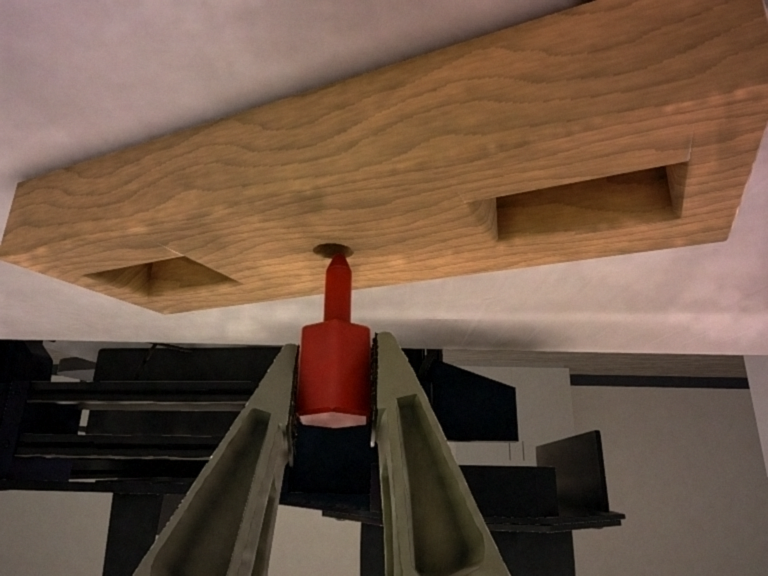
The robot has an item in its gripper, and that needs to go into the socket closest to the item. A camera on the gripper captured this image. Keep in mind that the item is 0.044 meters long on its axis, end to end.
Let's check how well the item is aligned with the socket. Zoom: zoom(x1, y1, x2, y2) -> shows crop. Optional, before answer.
zoom(240, 200, 400, 360)
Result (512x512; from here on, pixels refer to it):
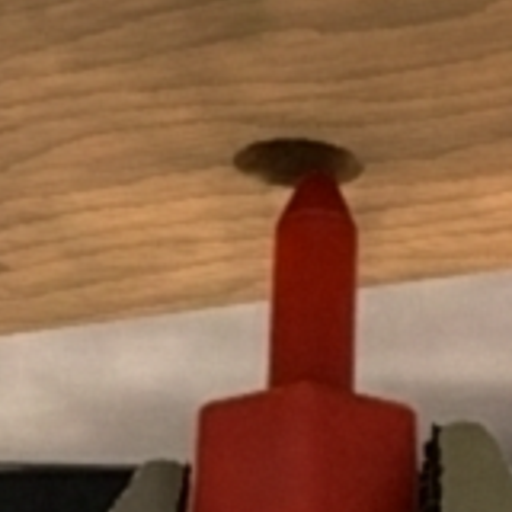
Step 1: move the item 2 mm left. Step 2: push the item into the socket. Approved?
Not yet. Tilt the item's back end 7 degrees farther from the camera, pivoting on its leading end. Then make that move, and guide it straight in.
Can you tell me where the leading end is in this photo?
[318, 178]
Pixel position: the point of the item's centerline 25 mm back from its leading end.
[308, 459]
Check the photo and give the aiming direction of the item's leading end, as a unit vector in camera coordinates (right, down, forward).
[-0.01, -0.90, 0.44]
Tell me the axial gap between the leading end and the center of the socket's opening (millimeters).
1 mm
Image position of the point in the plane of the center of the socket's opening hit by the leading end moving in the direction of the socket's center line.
[318, 165]
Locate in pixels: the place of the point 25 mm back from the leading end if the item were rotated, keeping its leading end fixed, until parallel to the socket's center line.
[302, 470]
